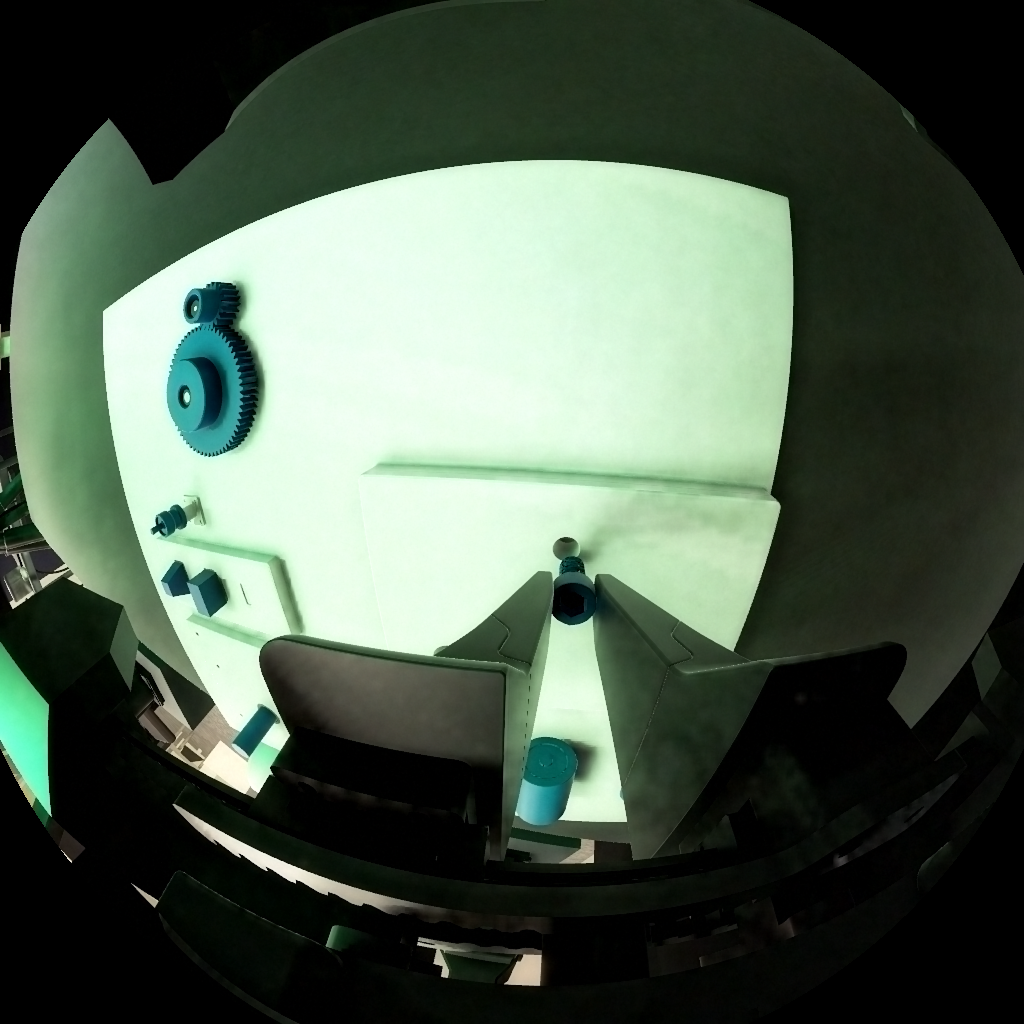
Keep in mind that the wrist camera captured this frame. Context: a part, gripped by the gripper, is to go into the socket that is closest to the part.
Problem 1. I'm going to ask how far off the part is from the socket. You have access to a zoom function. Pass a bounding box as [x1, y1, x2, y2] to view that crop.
[500, 510, 640, 650]
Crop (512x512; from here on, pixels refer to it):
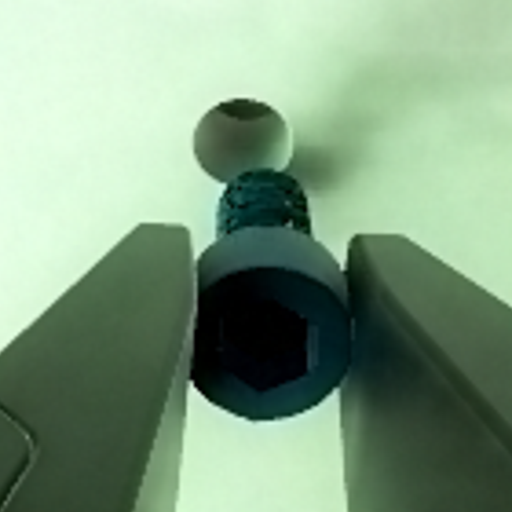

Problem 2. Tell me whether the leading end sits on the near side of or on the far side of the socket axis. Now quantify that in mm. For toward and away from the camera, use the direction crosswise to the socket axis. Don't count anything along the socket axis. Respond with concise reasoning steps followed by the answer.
Leading end at (263, 208), socket at (242, 144)
Gap along the axis ≈ 4.1 mm
Pushed straight in, it lands at (263, 186)
Its miss has a component of 41.5 px to the far side
Scale that way ≈ 9.49 px/mm
Offset = 41.5 / 9.49 = 4.4 mm
=> 4.4 mm to the far side

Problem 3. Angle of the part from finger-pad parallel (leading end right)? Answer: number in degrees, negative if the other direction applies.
4

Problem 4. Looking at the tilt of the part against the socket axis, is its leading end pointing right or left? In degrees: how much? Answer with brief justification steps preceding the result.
Leading end at (263, 208)
20 mm back along its center line: (263, 302)
If it were straight, that would be at (259, 335)
The difference has a component of 2.2 px right
At about 12.78 px/mm, that's 2.2 / 12.78 = 0.2 mm
Its tail end leans asin(0.2 / 20) = 1° that way, so its leading end points left
=> 1 deg left

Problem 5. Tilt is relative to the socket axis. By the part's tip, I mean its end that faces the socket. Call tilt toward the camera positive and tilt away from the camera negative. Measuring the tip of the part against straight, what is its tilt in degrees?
-9°
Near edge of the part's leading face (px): (265, 165)
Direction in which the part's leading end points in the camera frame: [0.14, -0.23, 0.96]
